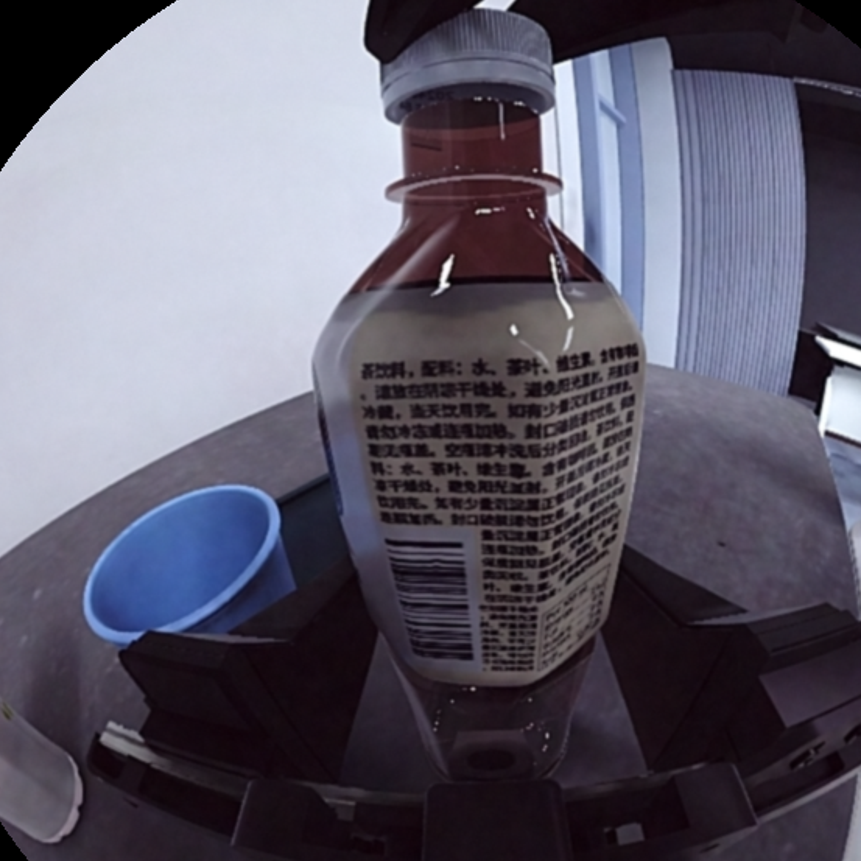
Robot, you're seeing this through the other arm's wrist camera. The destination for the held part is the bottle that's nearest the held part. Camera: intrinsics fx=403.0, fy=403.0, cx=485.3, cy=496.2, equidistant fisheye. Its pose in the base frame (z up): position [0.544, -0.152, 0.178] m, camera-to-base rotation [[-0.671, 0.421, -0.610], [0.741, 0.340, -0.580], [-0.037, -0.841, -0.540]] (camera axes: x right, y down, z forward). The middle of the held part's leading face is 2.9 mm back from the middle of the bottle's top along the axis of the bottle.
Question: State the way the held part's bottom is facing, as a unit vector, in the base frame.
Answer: [-0.07, -0.01, -1.00]
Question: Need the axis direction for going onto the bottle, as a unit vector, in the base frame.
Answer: [0.00, 0.00, -1.00]
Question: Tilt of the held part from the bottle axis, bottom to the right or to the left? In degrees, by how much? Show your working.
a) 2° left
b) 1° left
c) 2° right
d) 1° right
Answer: Bottom at (470, 108)
10 mm back along its center line: (465, 64)
If it were straight, that would be at (468, 65)
The difference has a component of 2.2 px to the left
At about 5.7 px/mm, that's 2.2 / 5.7 = 0.4 mm
Its upper end leans asin(0.4 / 10) = 2° that way, so its bottom points to the right
So: c
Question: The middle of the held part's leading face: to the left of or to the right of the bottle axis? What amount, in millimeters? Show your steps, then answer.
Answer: Bottom at (470, 108), bottle at (470, 121)
Gap along the axis ≈ 2.9 mm
Pushed straight on, it lands at (470, 121)
Its miss has a component of 0.2 px to the left
Scale that way ≈ 5.76 px/mm
Offset = 0.2 / 5.76 = 0.0 mm
So: 0.0 mm
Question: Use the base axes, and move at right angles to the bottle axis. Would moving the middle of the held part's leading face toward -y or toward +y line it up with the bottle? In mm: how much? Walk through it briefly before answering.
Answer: Move to the right ≈ 0.0 mm, along [-0.69, 0.73, 0.00]
Move further from the camera ≈ 0.1 mm, along [-0.73, -0.69, 0.00]
y: 0.0 × 0.73 + 0.1 × -0.69 = -0.1 mm
So: 0.1 mm -y
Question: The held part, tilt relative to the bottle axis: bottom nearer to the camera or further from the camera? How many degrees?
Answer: 3° further
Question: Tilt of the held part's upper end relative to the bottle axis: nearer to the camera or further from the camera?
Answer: nearer
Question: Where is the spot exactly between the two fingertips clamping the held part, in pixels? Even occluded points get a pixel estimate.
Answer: (436, 72)
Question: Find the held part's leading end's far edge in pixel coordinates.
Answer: (470, 128)
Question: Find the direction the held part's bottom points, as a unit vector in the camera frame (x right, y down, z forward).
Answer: [0.07, 0.81, 0.59]
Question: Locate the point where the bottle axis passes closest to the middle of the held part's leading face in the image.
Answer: (470, 108)
